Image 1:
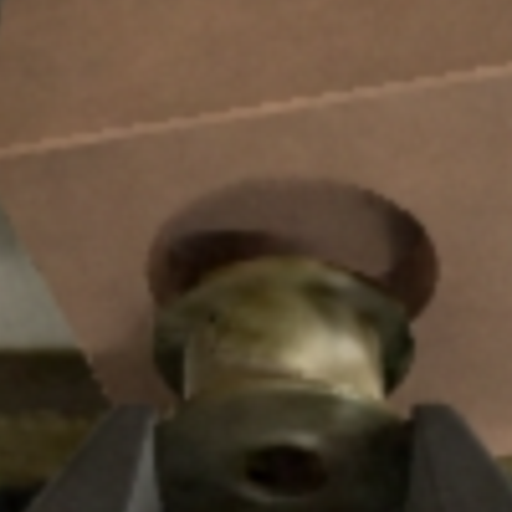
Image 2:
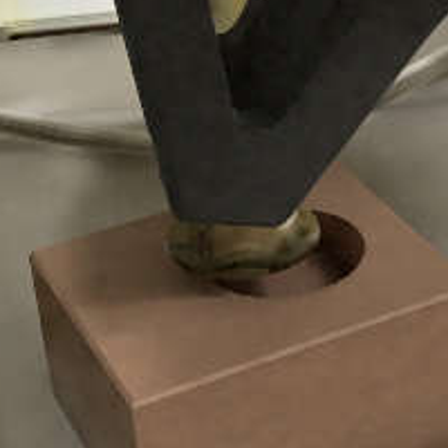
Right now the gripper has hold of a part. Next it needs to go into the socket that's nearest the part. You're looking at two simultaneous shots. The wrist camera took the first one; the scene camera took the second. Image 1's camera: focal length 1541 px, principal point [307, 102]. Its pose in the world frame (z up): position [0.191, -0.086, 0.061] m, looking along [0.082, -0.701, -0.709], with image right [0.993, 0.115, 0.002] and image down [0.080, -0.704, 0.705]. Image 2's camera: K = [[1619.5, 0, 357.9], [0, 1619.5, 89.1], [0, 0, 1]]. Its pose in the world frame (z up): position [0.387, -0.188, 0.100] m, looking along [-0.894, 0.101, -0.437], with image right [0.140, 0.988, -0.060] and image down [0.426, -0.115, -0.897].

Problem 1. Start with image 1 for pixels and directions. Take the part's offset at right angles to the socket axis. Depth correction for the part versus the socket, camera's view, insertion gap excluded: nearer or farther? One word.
nearer
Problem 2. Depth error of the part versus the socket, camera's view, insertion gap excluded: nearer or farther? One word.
farther
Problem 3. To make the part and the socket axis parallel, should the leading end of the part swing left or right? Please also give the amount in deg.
Right, 0.4°
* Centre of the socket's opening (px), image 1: [292, 275]
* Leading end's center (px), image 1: [283, 342]
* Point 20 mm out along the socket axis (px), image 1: [290, 506]
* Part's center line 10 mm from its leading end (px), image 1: [283, 452]
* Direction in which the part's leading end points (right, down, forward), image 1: [-0.01, -0.69, 0.72]
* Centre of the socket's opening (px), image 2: [282, 251]
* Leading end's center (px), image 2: [243, 237]
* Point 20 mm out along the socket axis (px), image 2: [269, 118]
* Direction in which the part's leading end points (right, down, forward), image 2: [0.04, 0.90, 0.44]
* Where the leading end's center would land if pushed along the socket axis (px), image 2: [244, 255]
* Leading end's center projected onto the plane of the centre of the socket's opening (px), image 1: [283, 314]
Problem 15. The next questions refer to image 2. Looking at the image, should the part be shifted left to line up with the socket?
No
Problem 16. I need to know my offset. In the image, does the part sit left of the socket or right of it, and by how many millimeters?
Left of it, 5.0 mm
